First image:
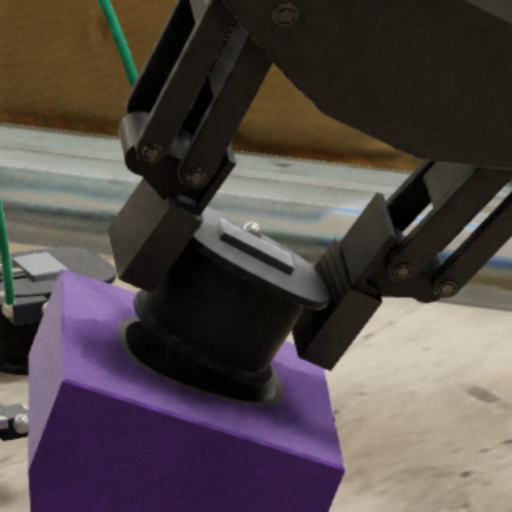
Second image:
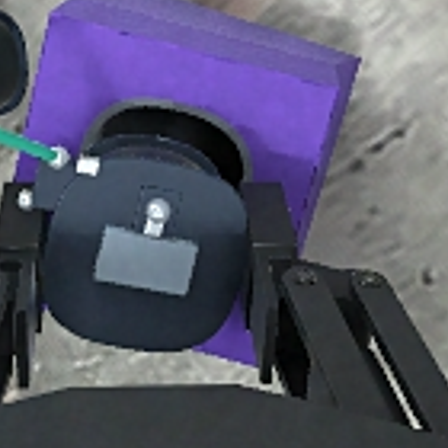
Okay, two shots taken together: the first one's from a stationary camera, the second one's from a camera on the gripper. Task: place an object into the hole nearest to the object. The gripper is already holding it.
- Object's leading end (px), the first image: [200, 340]
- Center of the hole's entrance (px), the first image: [200, 360]
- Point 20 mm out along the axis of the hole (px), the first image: [234, 273]
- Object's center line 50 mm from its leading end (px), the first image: [323, 129]
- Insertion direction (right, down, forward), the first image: [-0.36, 0.88, 0.30]
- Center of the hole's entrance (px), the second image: [161, 185]
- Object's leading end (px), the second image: [142, 211]
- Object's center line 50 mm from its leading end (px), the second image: [151, 342]
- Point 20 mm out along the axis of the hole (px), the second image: [147, 225]
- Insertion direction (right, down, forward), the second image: [0.09, -0.20, 0.98]
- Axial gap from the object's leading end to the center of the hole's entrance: 6 mm
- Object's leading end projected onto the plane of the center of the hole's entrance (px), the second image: [146, 201]
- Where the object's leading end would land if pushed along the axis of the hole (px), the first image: [191, 364]
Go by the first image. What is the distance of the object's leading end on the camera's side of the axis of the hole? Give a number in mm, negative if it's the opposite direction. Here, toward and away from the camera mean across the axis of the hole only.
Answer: 4
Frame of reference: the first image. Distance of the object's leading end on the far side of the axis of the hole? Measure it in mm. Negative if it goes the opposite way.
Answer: -4
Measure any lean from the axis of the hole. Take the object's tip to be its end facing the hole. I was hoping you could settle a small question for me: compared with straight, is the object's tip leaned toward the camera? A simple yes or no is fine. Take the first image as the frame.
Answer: Yes
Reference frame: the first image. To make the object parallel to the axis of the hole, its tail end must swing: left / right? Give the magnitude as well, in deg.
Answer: Left, 9 degrees
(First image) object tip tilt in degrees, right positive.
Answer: -9
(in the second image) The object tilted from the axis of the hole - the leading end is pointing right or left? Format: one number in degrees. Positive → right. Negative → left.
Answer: -9
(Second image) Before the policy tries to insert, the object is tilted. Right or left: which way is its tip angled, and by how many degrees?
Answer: Left, 9 degrees
